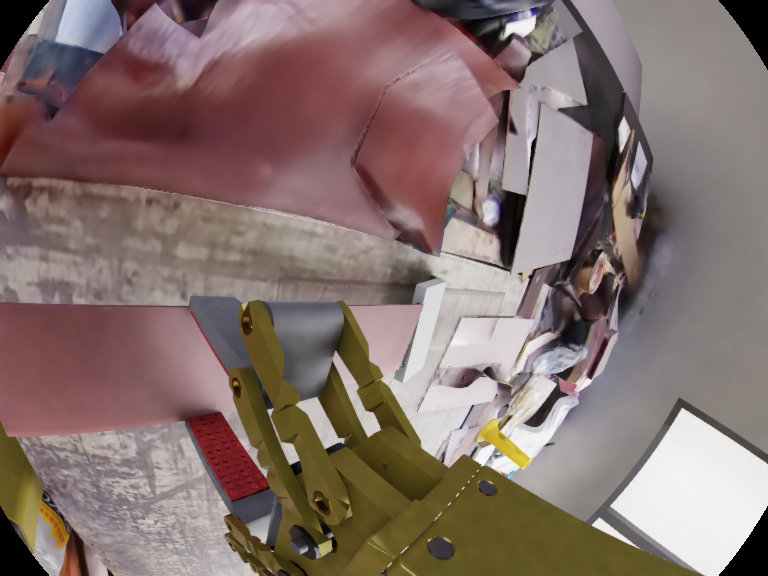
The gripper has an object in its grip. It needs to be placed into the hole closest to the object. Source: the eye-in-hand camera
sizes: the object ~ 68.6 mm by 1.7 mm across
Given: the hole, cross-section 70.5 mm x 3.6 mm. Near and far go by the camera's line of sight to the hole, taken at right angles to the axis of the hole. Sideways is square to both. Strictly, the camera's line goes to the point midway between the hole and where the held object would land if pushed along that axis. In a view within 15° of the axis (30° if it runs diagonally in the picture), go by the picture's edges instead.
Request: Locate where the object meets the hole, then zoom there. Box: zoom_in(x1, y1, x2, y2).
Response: zoom_in(140, 220, 480, 560)
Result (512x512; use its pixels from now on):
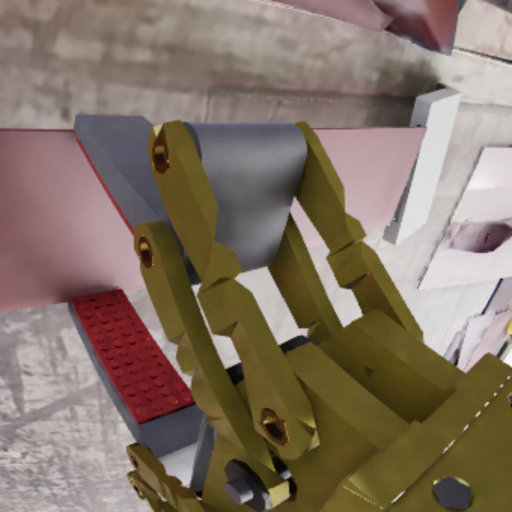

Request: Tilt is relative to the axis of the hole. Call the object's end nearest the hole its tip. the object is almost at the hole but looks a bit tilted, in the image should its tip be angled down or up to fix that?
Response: its tip should be angled up.

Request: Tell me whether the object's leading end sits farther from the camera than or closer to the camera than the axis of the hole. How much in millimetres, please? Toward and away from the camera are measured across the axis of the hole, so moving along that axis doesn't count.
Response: closer, 5.8 mm

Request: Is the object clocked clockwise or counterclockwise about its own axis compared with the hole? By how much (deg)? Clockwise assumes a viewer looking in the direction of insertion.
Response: clockwise, 4°

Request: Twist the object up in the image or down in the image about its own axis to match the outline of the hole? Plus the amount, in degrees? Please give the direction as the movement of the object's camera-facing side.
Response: up, 4°

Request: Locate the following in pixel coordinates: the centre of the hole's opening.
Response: x=406, y=175

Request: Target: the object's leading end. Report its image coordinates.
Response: x=407, y=177

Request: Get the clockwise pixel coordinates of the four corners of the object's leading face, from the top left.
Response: x=426, y=126, x=428, y=127, x=390, y=224, x=388, y=223

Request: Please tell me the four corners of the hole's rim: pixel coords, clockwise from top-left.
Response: x=416, y=123, x=422, y=125, x=397, y=223, x=392, y=220

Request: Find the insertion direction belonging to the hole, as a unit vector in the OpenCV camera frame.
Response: [0.57, -0.15, 0.81]

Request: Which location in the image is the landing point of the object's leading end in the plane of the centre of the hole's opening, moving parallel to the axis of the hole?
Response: x=414, y=173

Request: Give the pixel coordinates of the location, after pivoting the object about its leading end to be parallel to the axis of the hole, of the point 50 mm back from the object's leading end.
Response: x=360, y=204
